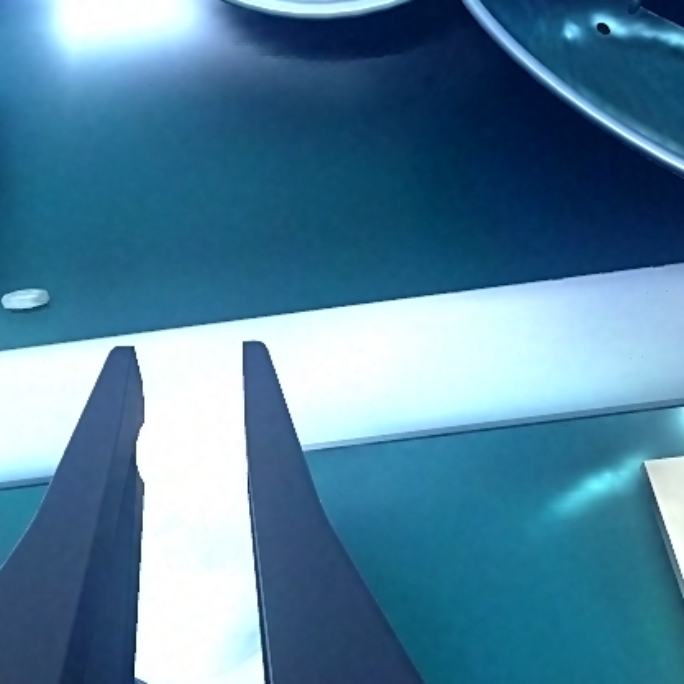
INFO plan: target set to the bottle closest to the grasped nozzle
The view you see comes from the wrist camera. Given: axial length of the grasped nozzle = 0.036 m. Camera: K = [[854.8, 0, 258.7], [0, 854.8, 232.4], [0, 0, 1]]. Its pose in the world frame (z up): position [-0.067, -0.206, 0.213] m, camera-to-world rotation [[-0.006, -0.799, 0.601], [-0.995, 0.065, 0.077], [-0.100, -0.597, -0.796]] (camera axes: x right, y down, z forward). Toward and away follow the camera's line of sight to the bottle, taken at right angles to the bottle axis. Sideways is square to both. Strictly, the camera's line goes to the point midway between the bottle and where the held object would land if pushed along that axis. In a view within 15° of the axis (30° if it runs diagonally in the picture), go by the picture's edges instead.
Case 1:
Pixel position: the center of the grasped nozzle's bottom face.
(198, 462)

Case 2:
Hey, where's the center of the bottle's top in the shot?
(162, 506)

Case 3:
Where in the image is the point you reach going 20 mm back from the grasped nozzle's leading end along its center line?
(188, 446)

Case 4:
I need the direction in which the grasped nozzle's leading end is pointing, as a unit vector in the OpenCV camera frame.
[0.01, 0.37, 0.93]

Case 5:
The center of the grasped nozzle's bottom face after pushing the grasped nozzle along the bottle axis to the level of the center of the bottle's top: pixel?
(209, 489)

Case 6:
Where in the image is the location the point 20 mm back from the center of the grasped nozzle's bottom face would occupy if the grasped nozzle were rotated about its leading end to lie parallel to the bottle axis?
(176, 409)

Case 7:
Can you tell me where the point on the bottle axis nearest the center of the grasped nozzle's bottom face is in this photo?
(148, 481)

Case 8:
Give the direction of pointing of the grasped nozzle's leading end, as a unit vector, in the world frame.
[0.27, 0.09, -0.96]

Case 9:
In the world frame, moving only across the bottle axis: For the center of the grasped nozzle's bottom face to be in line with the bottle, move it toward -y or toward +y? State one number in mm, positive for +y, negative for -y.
8

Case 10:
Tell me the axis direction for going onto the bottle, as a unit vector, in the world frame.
[0.00, 0.00, -1.00]

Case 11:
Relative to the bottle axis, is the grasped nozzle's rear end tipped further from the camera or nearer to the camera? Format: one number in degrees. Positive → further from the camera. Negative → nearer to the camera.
-16

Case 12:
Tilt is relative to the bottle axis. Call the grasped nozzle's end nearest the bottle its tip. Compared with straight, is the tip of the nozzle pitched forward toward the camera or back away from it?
The tip is pitched back away from the camera.

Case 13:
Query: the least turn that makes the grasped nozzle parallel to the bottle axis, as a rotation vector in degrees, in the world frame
[-5, 16, 0]

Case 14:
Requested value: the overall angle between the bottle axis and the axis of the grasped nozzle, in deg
16
